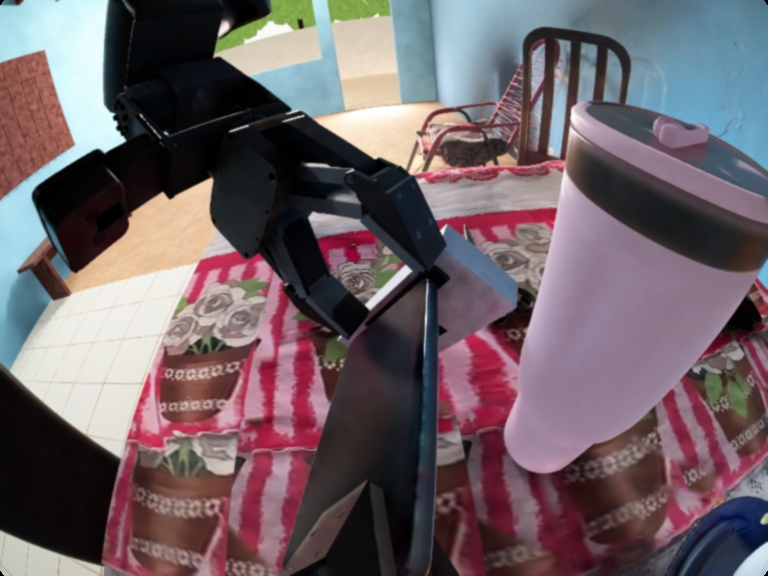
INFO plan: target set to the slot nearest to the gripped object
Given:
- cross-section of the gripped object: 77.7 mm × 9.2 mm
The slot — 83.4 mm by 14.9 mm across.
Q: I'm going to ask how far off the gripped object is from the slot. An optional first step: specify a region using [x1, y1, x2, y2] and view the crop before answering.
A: [140, 250, 450, 560]
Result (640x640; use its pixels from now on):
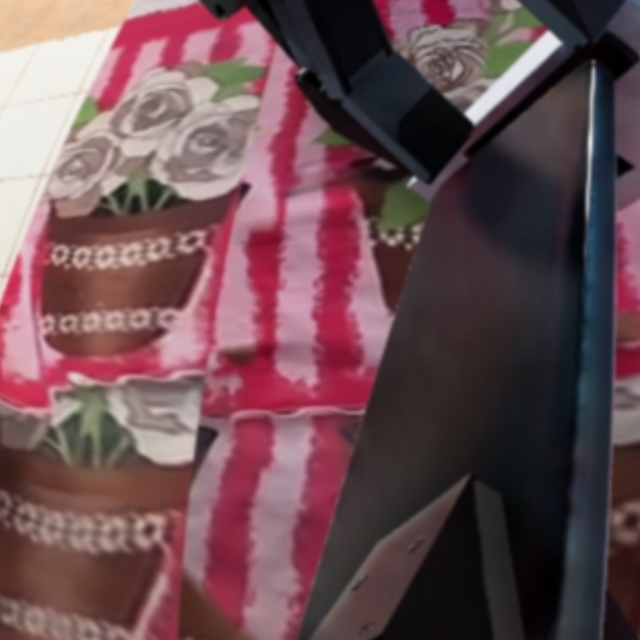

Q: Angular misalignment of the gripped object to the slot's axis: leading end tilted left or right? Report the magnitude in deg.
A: 8° left

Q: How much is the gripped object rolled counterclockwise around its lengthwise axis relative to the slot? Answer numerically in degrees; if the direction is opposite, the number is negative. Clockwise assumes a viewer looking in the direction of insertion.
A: -7

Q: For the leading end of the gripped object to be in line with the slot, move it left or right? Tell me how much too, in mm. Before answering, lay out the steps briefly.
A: Leading end at (517, 131), slot at (541, 113)
Gap along the axis ≈ 12.5 mm
Pushed straight in, it lands at (530, 104)
Its miss has a component of 13.7 px left
Scale that way ≈ 3.05 px/mm
Offset = 13.7 / 3.05 = 4.5 mm
Final answer: 4.5 mm right

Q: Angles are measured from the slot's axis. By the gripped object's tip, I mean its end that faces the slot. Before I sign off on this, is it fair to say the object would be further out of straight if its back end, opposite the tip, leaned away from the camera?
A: No

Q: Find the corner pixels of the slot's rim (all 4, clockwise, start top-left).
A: (466, 151), (597, 34), (637, 64), (498, 173)

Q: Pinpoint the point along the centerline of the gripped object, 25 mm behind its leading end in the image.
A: (507, 182)

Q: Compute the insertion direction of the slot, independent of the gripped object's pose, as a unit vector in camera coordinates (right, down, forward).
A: [0.34, -0.67, 0.66]

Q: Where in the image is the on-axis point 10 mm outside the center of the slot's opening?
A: (531, 135)

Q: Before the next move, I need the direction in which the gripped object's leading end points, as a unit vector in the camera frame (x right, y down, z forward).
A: [0.13, -0.51, 0.85]

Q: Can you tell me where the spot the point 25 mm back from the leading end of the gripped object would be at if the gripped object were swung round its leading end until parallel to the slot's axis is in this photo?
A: (489, 192)

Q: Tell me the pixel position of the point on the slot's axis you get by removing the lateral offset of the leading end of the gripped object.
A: (529, 141)
